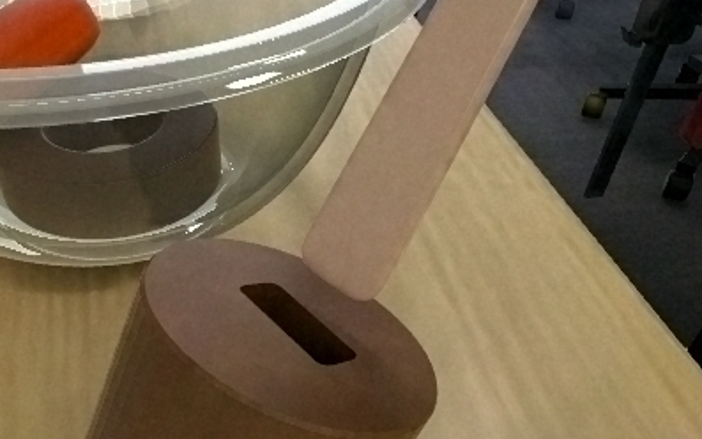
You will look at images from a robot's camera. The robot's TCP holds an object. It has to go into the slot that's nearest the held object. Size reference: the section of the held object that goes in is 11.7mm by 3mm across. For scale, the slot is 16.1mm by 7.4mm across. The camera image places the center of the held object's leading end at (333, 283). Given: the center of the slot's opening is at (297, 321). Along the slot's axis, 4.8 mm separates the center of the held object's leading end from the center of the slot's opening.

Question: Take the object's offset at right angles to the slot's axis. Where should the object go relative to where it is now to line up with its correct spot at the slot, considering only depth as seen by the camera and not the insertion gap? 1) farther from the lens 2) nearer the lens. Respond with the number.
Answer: 2

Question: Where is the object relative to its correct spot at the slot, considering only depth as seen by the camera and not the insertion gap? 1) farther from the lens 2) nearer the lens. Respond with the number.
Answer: 1

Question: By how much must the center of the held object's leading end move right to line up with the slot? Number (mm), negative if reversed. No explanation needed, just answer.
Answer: -1.9

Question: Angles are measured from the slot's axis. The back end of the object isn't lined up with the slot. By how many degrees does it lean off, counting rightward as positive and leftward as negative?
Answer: +2°

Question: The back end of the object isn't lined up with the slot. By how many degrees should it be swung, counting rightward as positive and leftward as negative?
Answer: -2°

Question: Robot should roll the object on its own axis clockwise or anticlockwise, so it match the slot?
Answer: clockwise

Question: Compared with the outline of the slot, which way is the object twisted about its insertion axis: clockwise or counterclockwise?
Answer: It's twisted counterclockwise.

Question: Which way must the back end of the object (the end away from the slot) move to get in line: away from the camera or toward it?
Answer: Toward it

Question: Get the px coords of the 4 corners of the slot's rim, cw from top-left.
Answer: (235, 286), (275, 281), (361, 357), (322, 368)

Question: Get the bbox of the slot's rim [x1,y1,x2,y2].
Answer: [235, 281, 361, 368]

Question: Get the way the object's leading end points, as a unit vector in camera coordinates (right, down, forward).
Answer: [-0.42, 0.81, 0.41]

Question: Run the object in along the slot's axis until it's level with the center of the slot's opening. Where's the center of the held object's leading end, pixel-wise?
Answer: (317, 314)

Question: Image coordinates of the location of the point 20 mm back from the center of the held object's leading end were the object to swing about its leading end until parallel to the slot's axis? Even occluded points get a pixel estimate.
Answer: (408, 134)

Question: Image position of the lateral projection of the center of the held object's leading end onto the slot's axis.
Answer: (313, 288)
